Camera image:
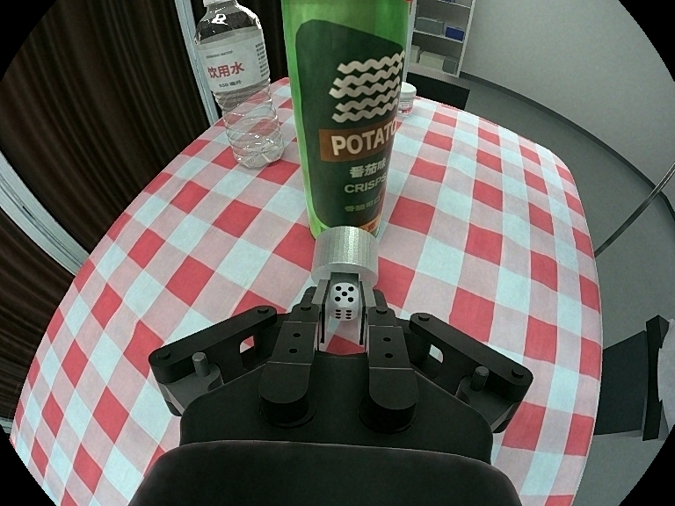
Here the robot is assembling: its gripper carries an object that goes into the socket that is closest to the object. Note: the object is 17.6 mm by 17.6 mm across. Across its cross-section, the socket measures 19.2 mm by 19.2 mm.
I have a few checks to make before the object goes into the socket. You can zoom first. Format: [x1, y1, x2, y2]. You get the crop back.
[290, 230, 390, 330]
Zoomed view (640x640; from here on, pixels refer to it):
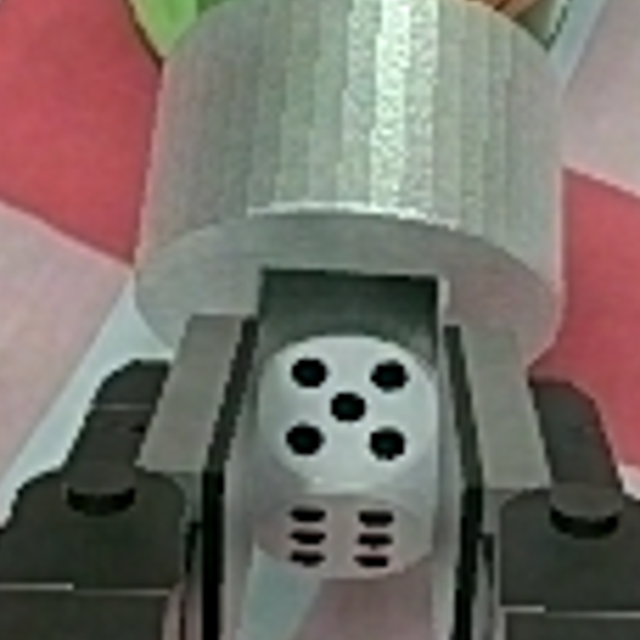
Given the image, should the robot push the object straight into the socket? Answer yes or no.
No. Tilt the object's tail end 10° to the far side, pivoting on its leading end. Move the object 0.07 cm left and 0.17 cm to the near side. Then push it straight in.
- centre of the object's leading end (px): [349, 382]
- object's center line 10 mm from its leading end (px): [344, 468]
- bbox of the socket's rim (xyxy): [247, 265, 450, 364]
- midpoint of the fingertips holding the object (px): [346, 446]
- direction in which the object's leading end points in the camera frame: [0.06, -0.74, 0.67]
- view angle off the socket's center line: 63°
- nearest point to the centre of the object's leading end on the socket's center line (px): [342, 374]
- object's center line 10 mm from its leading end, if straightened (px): [343, 476]
